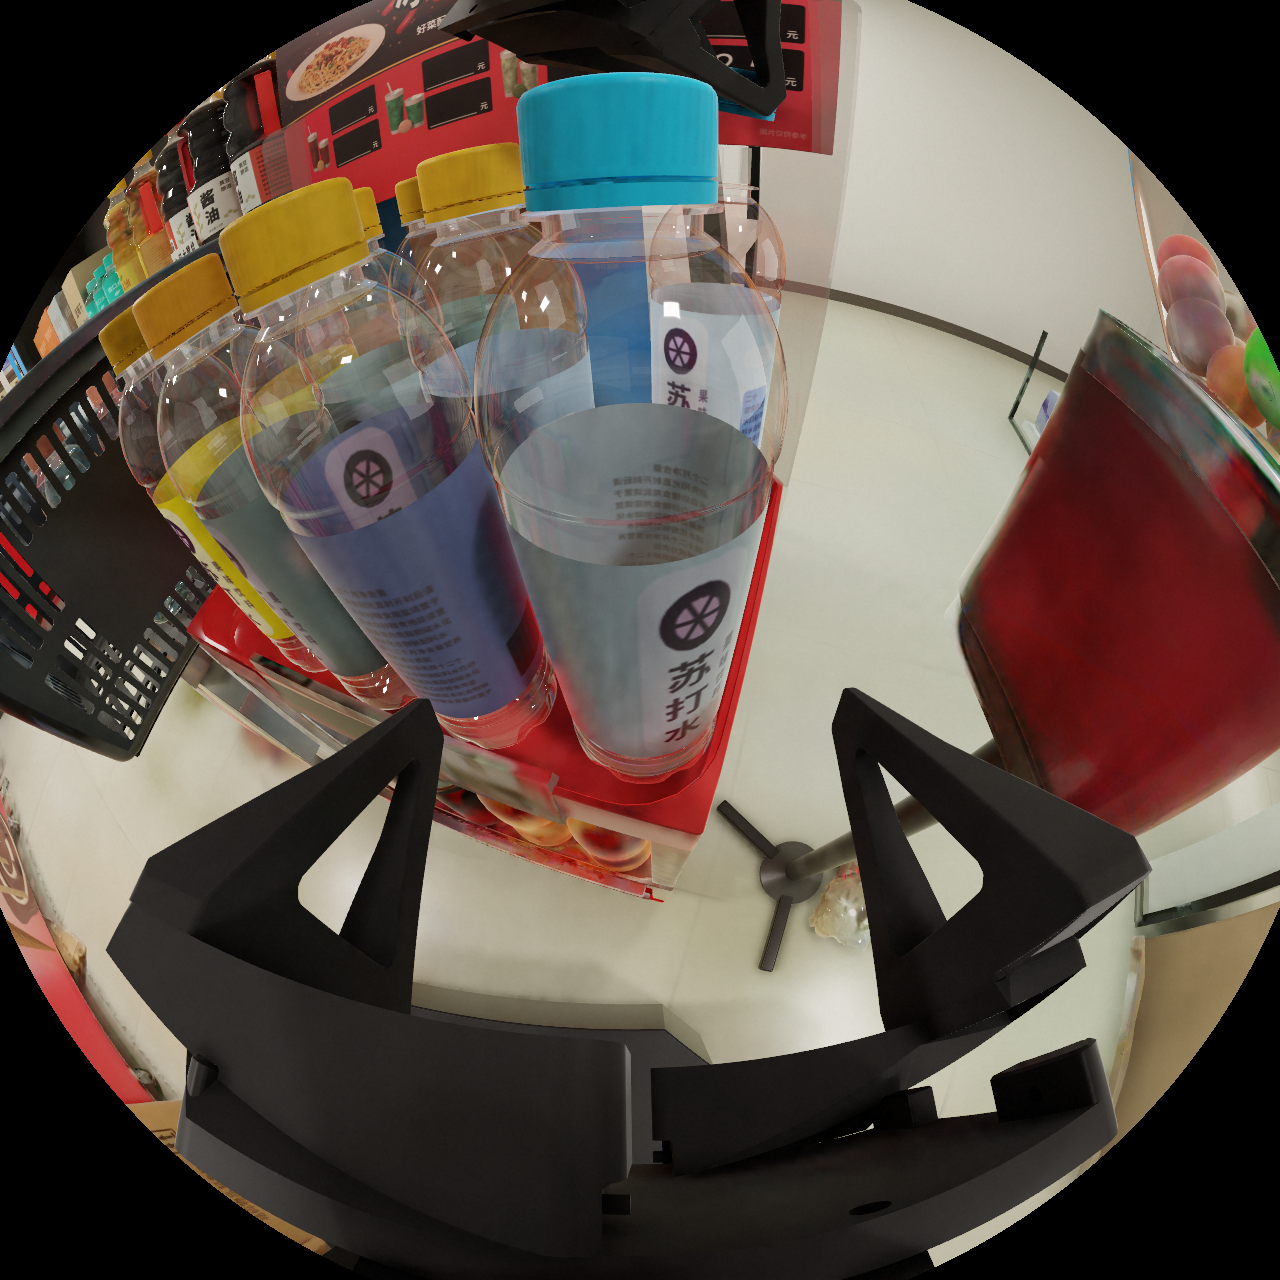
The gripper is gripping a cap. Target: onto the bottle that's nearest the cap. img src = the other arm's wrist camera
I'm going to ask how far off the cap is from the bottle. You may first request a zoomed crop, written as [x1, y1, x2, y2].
[640, 10, 800, 170]
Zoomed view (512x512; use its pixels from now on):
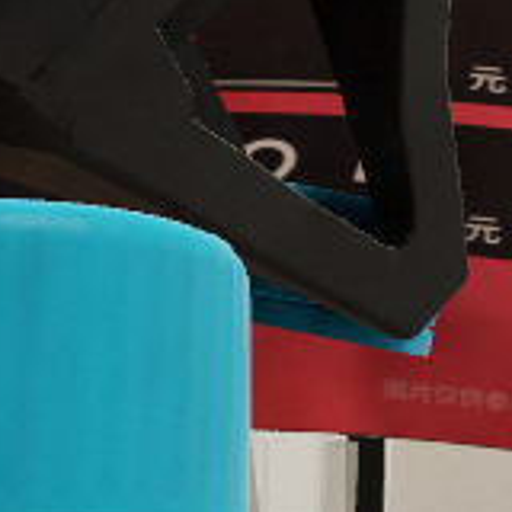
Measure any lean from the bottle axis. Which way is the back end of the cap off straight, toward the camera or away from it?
Toward the camera, by 10°.
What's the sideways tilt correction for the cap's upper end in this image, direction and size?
Left, 8°
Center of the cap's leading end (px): (308, 328)
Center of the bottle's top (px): (260, 434)
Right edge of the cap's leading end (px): (427, 355)
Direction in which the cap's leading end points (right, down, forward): [-0.09, 0.38, 0.92]
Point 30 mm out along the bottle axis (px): (262, 236)
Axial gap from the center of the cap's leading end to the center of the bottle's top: 16.4 mm
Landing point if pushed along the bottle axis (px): (305, 438)
